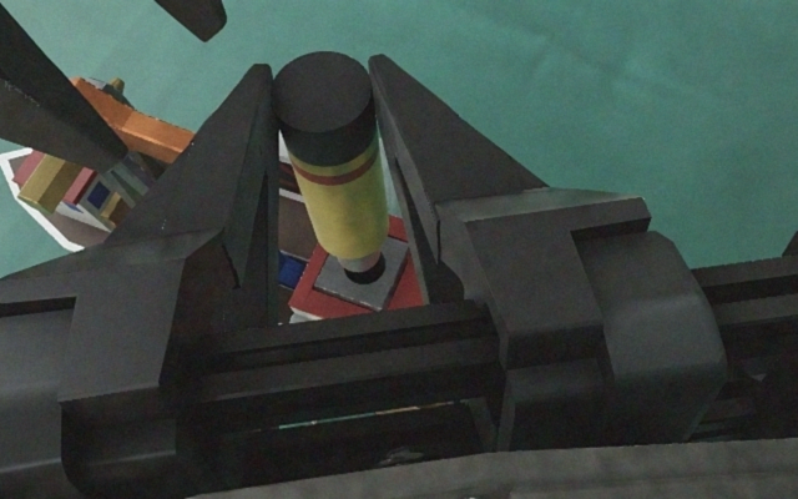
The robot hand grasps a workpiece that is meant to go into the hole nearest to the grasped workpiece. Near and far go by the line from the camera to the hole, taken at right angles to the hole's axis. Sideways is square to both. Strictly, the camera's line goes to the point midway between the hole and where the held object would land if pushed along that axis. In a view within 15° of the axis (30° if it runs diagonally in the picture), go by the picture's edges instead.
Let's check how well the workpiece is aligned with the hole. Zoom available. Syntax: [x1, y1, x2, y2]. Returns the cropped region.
[260, 180, 460, 380]
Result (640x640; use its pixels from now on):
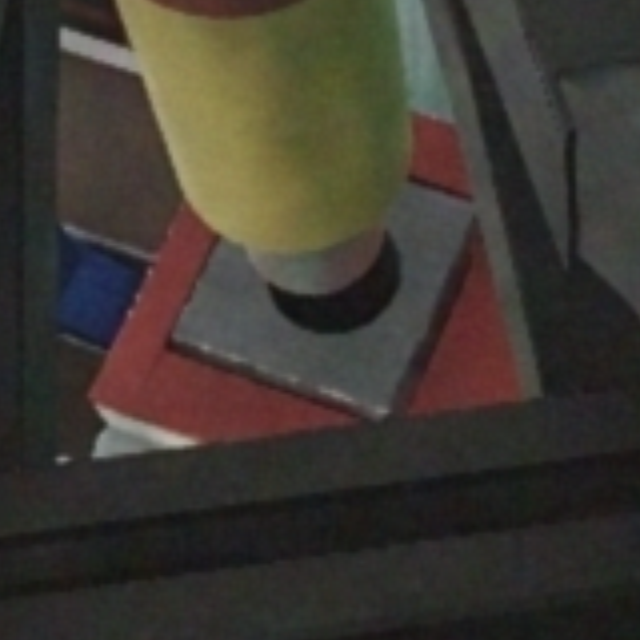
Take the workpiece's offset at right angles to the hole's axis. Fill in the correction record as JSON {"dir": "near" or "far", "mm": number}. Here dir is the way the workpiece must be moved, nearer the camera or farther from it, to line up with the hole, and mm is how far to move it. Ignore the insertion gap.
{"dir": "far", "mm": 2.7}
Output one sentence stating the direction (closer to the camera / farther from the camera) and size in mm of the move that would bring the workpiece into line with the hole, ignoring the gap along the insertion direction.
Move it 2.7 mm farther from the camera.
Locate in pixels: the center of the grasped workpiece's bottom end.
(317, 243)
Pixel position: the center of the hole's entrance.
(334, 272)
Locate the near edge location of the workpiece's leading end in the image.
(339, 295)
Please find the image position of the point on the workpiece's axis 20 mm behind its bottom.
(295, 152)
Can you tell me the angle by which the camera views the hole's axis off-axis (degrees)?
26
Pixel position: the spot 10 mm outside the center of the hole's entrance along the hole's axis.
(317, 234)
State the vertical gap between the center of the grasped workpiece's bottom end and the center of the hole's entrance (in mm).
13.6
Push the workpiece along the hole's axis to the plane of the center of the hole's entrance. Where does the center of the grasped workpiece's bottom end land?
(339, 294)
